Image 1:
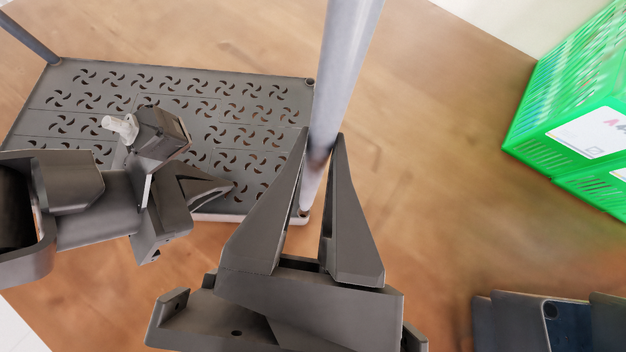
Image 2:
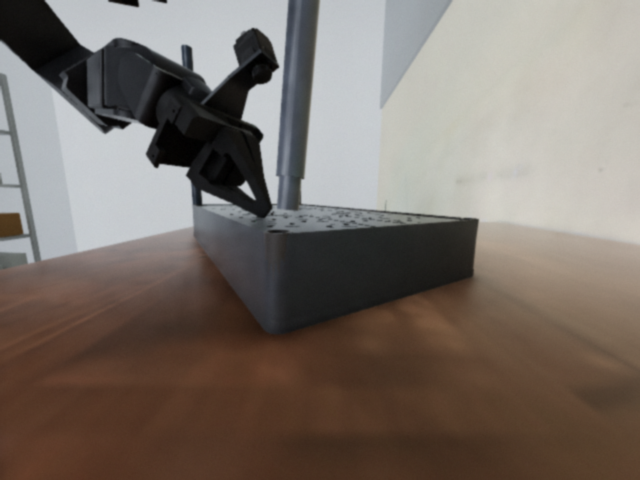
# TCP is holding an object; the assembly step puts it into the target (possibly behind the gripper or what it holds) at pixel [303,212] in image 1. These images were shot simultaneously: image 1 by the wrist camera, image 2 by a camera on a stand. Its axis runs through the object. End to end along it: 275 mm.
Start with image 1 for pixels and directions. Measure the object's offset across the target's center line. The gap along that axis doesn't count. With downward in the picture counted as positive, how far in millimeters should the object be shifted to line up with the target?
+5 mm
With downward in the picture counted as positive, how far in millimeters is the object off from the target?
-5 mm
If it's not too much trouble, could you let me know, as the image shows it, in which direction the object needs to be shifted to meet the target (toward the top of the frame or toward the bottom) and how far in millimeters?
Toward the bottom of the frame, 5 mm
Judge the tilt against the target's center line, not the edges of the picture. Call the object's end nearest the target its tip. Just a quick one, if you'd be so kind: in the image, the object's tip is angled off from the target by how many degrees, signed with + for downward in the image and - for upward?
+5°
